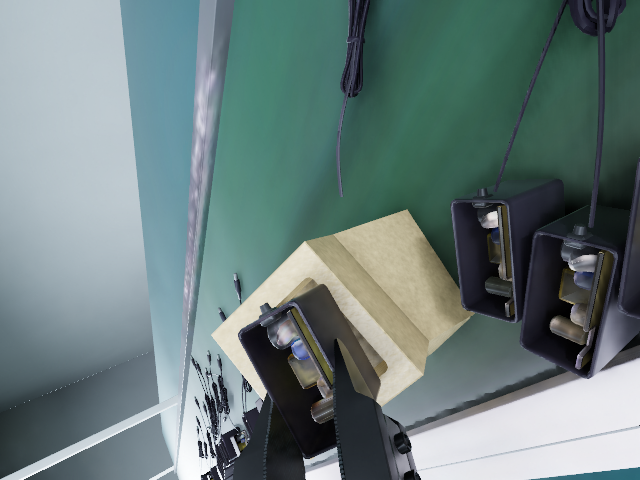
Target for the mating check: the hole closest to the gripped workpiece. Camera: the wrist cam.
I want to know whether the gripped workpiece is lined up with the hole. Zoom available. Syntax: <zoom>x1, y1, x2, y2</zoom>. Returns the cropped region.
<zoom>200, 180, 480, 460</zoom>
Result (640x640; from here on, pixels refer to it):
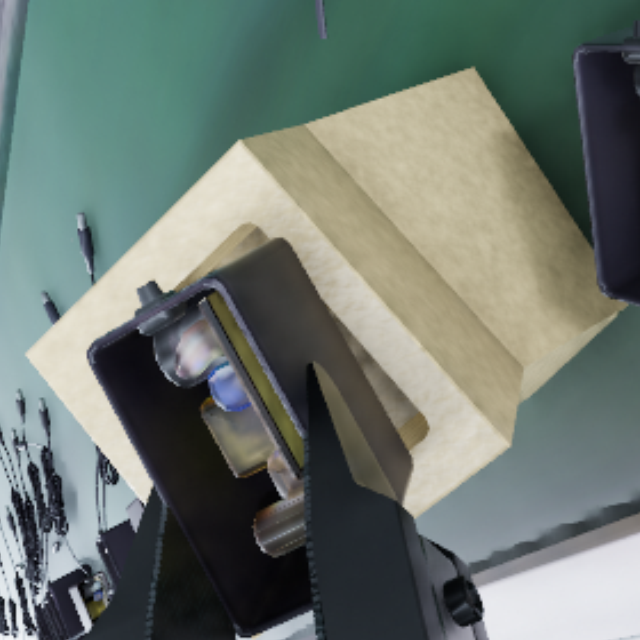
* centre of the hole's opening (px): (288, 366)
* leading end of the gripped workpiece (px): (293, 377)
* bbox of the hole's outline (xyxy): [153, 215, 436, 516]
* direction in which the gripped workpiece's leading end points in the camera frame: [0.27, -0.04, 0.96]
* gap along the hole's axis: 1.3 mm
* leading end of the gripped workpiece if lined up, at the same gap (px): (286, 368)
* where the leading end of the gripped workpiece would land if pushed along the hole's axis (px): (295, 375)

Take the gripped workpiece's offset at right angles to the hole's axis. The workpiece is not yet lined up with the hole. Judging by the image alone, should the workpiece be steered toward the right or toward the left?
Toward the left

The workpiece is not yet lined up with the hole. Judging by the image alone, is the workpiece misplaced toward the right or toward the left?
Toward the right

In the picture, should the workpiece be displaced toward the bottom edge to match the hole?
No

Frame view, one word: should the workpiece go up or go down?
up

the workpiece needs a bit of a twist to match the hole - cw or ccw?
ccw

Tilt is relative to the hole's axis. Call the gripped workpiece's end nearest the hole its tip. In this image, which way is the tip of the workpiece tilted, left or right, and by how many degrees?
Left, 3 degrees

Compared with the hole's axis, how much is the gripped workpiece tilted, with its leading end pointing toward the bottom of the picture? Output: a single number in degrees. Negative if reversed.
2

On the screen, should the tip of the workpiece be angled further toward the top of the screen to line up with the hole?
Yes
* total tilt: 4°
